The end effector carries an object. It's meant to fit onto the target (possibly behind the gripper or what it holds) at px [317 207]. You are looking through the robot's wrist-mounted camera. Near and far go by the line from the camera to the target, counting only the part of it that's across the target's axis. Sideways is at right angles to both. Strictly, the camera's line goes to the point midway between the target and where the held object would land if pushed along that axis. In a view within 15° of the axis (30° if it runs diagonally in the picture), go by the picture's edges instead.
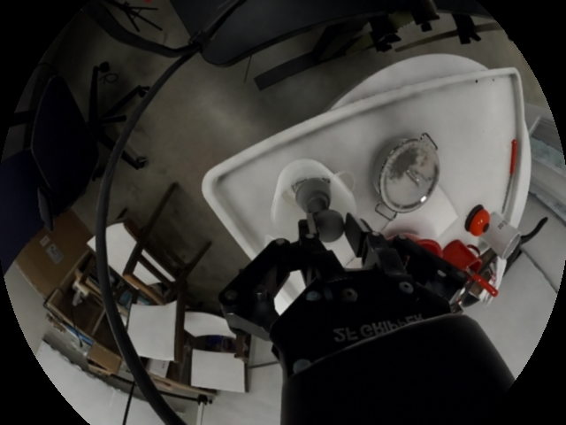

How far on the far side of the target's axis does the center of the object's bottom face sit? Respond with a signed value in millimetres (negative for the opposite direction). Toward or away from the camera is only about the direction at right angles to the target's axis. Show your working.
Leading end at (327, 224), target at (317, 207)
Gap along the axis ≈ 25.2 mm
Pushed straight on, it lands at (322, 211)
Its miss has a component of 5.2 px farther from the camera
Scale that way ≈ 0.86 px/mm
Offset = 5.2 / 0.86 = 6.0 mm
=> 6.0

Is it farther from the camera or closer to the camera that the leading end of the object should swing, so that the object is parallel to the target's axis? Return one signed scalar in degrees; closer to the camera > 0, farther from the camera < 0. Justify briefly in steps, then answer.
If it were straight, the object would be seen about 36° from end-on
It's seen about 29° from end-on
Its rear end leans 36 - 29 = 7° closer to the camera, so its leading end points farther from the camera
=> 7

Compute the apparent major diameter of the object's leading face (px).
33

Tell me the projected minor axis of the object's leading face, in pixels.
29

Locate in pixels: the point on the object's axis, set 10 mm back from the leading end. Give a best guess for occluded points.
(330, 230)

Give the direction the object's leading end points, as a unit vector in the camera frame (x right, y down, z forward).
[0.02, -0.39, 0.92]
